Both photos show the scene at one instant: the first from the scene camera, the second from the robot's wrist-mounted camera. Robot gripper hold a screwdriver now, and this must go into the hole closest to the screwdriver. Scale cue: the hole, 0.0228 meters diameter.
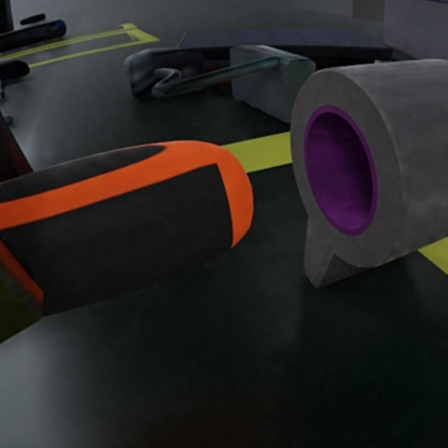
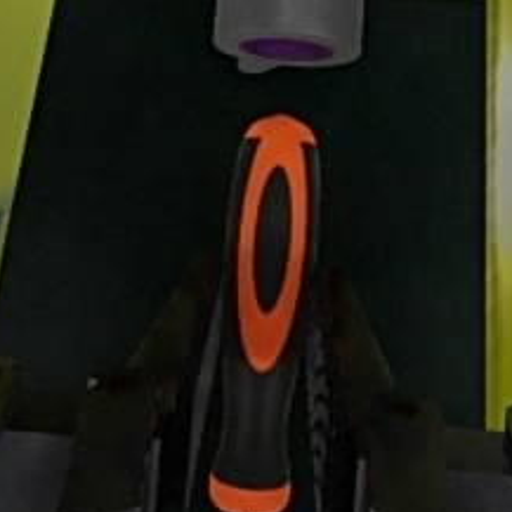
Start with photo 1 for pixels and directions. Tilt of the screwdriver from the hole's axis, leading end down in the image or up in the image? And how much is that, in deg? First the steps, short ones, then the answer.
Leading end at (251, 186)
30 mm back along its center line: (77, 233)
If it were straight, that would be at (77, 233)
The difference has a component of 0.2 px up in the image
At about 6.42 px/mm, that's 0.2 / 6.42 = 0.0 mm
Its rear end leans asin(0.0 / 30) = 0° that way
=> 0°
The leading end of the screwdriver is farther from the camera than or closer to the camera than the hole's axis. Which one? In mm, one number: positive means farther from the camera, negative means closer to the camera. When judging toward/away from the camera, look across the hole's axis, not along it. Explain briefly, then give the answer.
Photo 1: leading end at (251, 186), hole at (336, 171)
Photo 2: leading end at (282, 115), hole at (286, 50)
Let g be the gap along the axis, d the offset away from photo 1's camera, and s the offset downward in photo 1
s ≈ -1.3 mm
In photo 1 it looks 14.6 mm out along the axis: 0.87 g + 0.5 d = 14.6
In photo 2 it looks 0.4 mm across the axis (right is positive): -0.87 d + 0.49 s = 0.4
Solving: g = 17.5 mm, d = -1.2 mm
=> -1.2
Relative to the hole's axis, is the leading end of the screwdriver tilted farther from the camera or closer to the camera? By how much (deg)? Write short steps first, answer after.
If it were straight, the screwdriver would be seen about 72° from end-on
It's seen about 72° from end-on
Its rear end leans 72 - 72 = 0°
=> 0°
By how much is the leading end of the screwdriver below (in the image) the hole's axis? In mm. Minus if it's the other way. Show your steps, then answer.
Leading end at (251, 186), hole at (336, 171)
Gap along the axis ≈ 17.5 mm
Pushed straight in, it lands at (337, 164)
Its miss has a component of 6.7 px up in the image
Scale that way ≈ 5.29 px/mm
Offset = 6.7 / 5.29 = 1.3 mm
=> -1.3
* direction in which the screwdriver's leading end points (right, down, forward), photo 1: [0.87, -0.26, 0.42]
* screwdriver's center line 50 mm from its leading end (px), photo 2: (263, 322)
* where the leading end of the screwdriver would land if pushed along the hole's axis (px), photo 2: (287, 49)
